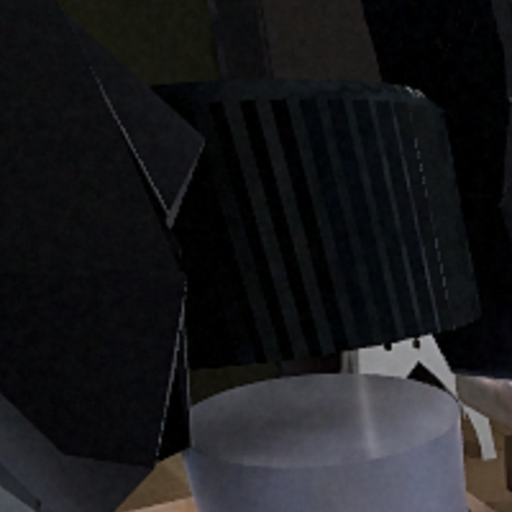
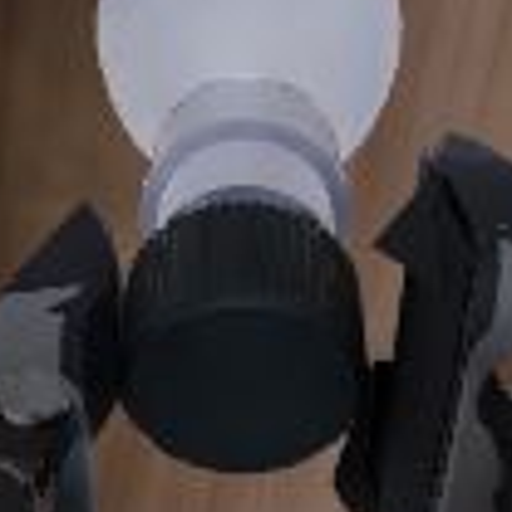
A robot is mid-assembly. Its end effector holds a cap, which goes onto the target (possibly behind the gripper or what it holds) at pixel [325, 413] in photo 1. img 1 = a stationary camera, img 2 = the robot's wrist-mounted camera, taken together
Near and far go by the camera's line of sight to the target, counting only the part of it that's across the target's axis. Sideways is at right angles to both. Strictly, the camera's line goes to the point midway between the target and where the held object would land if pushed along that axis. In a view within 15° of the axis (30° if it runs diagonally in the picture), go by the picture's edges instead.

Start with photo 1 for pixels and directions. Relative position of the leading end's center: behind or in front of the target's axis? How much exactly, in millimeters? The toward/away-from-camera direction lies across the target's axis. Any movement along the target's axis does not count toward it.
in front, 0.2 mm
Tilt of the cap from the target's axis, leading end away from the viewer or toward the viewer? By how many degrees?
toward, 10°
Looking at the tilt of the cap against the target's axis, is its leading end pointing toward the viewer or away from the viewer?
toward
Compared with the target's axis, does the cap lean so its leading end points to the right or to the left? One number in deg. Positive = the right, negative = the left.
6
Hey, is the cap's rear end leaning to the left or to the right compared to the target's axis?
left
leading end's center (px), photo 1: (316, 335)
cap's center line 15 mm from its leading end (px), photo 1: (269, 163)
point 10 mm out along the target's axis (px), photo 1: (309, 314)
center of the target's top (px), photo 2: (244, 270)
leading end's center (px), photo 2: (242, 295)
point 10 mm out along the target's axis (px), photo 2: (243, 304)
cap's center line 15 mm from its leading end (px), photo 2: (242, 370)
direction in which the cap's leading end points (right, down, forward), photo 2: [0.00, -0.66, 0.75]
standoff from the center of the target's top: 8.0 mm
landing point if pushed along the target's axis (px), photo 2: (243, 268)
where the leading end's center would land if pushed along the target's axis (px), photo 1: (328, 414)
